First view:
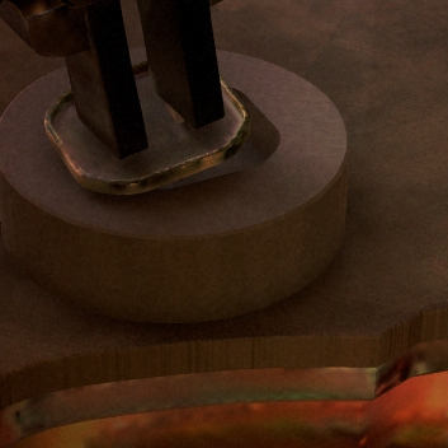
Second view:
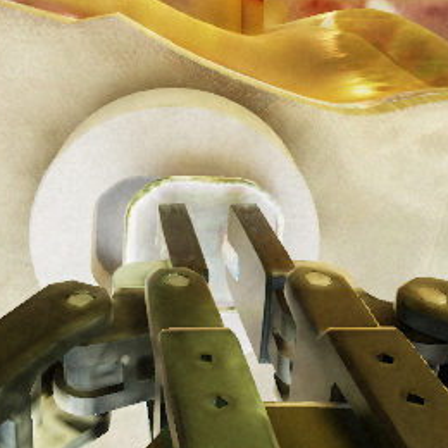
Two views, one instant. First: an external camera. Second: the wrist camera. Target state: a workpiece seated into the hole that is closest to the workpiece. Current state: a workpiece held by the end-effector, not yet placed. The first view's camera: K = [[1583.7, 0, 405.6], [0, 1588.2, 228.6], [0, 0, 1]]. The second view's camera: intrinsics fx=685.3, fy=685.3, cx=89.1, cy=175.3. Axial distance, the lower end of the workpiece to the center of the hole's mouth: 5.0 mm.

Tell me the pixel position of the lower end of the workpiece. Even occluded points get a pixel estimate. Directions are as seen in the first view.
x=149, y=129

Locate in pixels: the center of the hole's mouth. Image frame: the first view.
x=174, y=132

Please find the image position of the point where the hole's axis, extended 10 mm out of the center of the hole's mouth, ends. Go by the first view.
x=174, y=93

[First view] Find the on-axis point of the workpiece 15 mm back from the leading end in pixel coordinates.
x=142, y=74

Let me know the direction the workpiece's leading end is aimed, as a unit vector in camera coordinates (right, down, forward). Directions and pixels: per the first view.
[-0.02, 0.71, 0.70]

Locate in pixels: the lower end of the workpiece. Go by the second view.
x=200, y=243

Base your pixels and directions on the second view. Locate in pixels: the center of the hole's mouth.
x=170, y=246

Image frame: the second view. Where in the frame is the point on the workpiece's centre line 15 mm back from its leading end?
x=210, y=263

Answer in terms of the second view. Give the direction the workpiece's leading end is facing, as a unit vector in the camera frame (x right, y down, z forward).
[-0.01, -0.22, 0.98]

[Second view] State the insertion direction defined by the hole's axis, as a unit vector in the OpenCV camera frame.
[0.13, -0.30, 0.94]

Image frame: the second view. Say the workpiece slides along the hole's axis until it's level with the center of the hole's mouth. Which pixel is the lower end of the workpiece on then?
x=200, y=236

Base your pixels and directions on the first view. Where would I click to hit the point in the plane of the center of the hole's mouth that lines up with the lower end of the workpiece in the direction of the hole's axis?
x=149, y=148

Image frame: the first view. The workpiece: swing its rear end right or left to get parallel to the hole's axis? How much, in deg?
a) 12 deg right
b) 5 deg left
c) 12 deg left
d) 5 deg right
d

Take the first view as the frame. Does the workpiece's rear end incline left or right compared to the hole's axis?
left

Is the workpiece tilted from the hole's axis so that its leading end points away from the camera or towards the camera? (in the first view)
away

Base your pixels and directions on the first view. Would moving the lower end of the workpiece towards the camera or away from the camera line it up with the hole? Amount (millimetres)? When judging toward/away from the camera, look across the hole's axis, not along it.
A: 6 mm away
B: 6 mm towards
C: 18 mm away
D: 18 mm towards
A

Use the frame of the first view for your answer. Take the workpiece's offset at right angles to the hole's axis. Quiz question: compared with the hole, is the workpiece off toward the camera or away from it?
Toward it
